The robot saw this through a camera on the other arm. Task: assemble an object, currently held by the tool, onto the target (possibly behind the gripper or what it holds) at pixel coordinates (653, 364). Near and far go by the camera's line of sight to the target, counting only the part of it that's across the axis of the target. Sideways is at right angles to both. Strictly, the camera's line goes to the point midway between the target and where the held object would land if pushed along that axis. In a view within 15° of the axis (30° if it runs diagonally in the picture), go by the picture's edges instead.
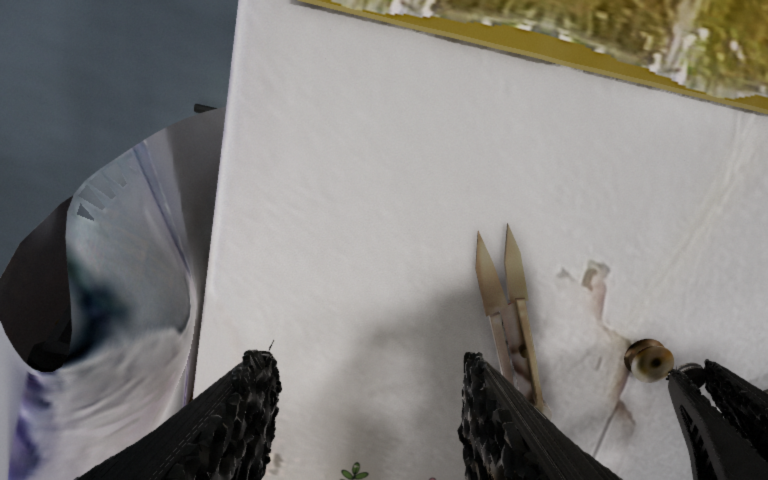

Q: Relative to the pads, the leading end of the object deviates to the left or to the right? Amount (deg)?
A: Hard to tell from this view: probably between 26.0° left and 6.0° right. I'd look again from closer, or from another side.
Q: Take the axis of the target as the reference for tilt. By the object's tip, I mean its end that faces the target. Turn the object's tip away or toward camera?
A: away
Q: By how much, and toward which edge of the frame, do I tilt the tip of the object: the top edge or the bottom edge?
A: 5.3° toward the bottom edge
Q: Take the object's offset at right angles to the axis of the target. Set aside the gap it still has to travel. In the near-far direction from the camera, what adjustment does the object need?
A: Move it nearer the camera.
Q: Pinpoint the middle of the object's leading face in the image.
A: (686, 374)
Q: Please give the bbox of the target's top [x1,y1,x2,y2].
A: [631, 346, 674, 383]
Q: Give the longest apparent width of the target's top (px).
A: 44
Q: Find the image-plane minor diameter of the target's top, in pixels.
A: 35
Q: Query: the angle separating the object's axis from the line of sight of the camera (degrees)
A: 54.8
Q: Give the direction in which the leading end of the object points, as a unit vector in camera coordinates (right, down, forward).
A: [-0.05, -0.45, 0.89]
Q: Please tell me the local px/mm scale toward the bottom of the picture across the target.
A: 1.8
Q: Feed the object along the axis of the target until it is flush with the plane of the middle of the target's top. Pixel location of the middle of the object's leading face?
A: (668, 358)
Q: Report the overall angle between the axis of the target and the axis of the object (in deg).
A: 10.2
